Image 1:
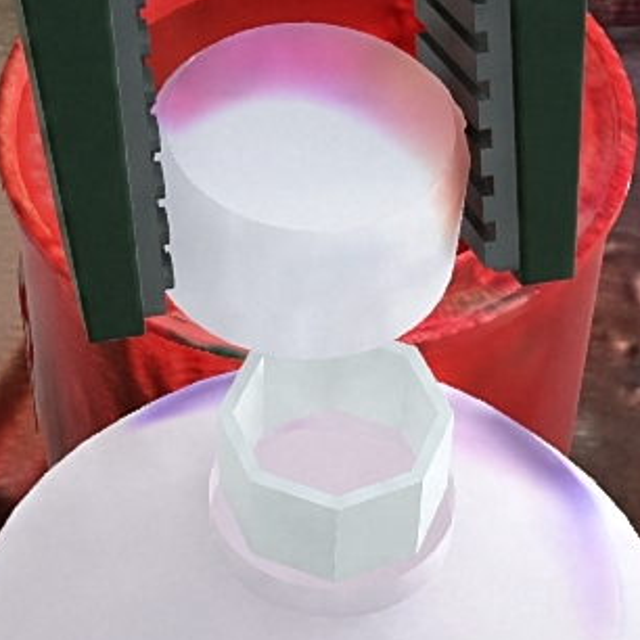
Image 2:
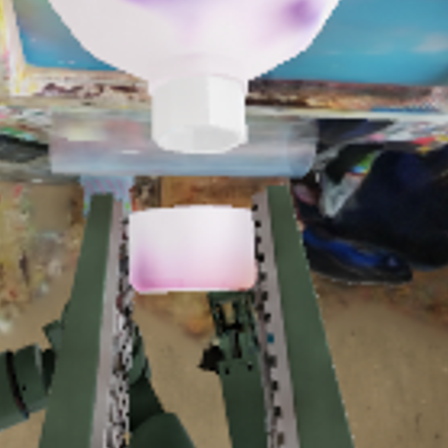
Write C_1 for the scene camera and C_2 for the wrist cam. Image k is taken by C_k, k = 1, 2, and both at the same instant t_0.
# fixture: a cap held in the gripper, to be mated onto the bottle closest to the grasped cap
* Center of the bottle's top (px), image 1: (335,412)
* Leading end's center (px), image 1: (302,239)
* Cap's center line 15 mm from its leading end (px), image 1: (309,130)
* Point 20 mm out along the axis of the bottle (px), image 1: (340,274)
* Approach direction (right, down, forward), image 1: [-0.04, 0.66, 0.75]
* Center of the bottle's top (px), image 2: (199,139)
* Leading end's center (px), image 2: (190,215)
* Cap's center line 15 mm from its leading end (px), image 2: (193,285)
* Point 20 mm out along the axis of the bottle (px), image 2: (201,223)
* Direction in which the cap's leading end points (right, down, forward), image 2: [-0.03, -0.95, 0.31]
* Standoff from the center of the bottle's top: 19.3 mm
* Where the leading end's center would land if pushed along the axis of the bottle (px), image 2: (189,133)
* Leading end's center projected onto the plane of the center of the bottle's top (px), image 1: (300,372)
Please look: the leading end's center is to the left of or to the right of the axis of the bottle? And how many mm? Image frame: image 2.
Left, 2.4 mm
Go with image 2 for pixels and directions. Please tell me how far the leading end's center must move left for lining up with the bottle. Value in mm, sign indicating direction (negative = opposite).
-2.4
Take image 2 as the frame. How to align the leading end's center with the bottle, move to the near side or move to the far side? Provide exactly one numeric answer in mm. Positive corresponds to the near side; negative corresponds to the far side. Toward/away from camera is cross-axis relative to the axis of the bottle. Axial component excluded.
-5.3
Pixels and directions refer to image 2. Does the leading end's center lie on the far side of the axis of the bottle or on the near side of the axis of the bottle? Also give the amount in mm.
Near side, 5.3 mm
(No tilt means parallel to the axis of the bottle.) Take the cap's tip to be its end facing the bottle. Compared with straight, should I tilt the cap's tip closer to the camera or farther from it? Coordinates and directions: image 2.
Farther from the camera.
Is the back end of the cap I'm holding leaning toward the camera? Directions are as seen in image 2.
No.
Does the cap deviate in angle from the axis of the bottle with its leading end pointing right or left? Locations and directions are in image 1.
Left
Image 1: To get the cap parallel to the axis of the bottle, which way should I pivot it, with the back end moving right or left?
Left
